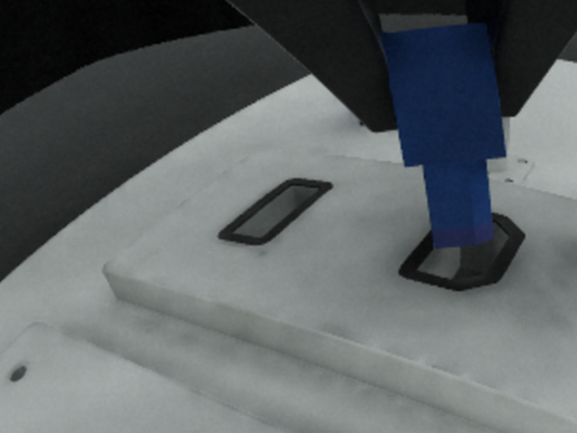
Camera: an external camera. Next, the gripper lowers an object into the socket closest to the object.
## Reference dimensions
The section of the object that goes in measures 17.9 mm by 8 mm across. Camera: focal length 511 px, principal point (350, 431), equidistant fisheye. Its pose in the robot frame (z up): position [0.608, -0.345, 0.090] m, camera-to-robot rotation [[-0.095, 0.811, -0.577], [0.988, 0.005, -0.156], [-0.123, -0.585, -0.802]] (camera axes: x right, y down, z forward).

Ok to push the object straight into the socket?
No. Swing the object's top 7° right and 17° closer to the camera, pivoting on its leading end. Roll it 24° clockwise, as seen from its top. Move the object 0.1 cm right and 0.4 cm farther from the camera. Then slide it straight in.
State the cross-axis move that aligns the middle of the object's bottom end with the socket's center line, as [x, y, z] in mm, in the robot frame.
[-4.0, 1.6, 0.0]
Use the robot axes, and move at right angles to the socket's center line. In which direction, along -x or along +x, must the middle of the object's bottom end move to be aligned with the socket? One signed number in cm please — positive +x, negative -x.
-0.4
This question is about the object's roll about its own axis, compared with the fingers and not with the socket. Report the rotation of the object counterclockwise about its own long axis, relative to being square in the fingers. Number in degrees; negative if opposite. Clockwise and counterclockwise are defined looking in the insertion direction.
-2
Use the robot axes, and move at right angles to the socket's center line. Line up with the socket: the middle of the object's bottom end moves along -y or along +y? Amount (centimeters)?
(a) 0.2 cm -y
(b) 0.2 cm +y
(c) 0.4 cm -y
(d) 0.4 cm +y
b
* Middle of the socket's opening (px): (469, 245)
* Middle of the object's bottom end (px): (460, 229)
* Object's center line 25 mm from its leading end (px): (434, 54)
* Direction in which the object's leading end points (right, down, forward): [0.19, 0.80, 0.57]
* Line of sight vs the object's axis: 76°
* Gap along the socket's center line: 0.5 cm
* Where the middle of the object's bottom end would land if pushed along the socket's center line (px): (460, 260)
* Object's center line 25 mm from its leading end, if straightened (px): (458, 56)
